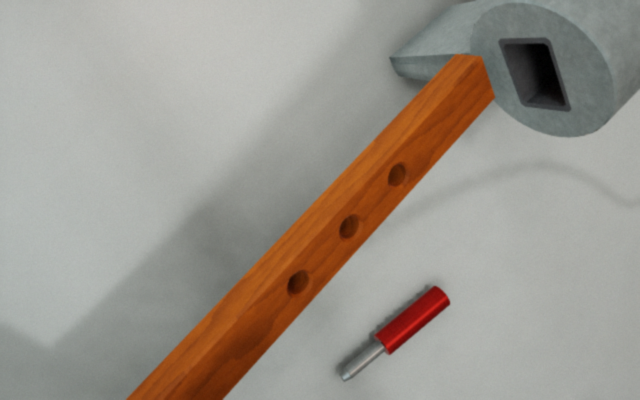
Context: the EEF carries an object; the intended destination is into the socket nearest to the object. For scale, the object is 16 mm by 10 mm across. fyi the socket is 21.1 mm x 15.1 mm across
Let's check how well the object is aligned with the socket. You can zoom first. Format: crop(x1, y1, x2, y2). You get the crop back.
crop(320, 0, 640, 320)
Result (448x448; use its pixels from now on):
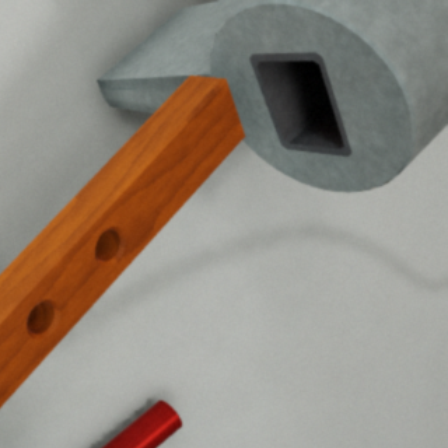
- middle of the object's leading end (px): (219, 105)
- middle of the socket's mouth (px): (300, 105)
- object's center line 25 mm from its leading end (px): (146, 183)
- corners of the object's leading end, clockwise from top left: (189, 73), (228, 76), (248, 136), (211, 130)
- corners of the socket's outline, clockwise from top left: (255, 61), (317, 60), (345, 149), (284, 142)
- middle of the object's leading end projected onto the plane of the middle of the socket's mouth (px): (244, 81)
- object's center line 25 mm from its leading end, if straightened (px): (139, 177)
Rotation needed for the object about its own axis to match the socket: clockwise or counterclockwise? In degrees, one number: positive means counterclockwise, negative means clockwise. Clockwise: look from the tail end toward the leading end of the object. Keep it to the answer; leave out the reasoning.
6.9
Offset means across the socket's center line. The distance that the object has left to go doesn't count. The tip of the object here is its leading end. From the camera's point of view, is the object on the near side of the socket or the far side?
The far side.
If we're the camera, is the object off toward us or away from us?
away from us
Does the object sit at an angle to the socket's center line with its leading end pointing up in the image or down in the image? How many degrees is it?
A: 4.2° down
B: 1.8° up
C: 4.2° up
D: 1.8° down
C
